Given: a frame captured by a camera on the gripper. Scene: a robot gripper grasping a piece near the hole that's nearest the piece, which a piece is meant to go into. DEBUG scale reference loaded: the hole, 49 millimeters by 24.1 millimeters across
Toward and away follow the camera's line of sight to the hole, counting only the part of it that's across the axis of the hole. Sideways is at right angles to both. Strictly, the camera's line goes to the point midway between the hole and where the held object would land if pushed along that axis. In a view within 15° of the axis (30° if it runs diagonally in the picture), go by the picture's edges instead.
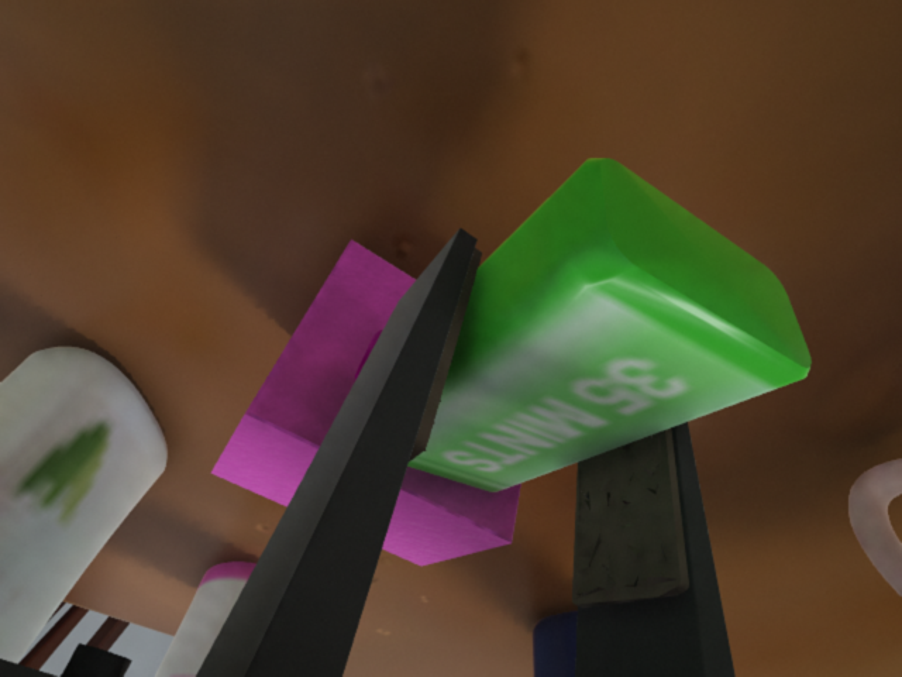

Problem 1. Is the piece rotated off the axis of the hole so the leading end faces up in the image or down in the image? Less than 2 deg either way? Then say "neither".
neither

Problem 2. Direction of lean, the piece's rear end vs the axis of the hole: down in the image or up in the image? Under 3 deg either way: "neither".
neither
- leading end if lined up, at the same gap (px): [438, 394]

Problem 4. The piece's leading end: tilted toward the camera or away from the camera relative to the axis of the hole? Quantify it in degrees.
0 deg
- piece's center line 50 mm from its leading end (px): [555, 361]
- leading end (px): [434, 435]

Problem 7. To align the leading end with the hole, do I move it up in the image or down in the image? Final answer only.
up
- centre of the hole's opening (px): [437, 395]

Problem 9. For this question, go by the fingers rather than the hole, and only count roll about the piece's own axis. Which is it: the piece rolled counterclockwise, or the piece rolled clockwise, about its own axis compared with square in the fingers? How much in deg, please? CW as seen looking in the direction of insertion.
counterclockwise, 10 deg
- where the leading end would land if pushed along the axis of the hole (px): [432, 436]

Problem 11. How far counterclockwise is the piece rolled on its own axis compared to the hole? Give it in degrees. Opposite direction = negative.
10

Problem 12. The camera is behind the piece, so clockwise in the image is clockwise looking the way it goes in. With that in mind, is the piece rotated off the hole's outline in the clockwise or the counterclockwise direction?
It's rotated off in the counterclockwise direction.

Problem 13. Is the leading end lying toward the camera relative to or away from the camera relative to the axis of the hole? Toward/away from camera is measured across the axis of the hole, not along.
toward

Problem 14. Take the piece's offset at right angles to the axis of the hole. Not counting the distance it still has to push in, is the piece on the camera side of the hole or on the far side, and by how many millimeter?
On the camera side, 10 mm.

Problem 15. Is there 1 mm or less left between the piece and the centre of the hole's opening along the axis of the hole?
yes
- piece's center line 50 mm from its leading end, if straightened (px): [553, 358]
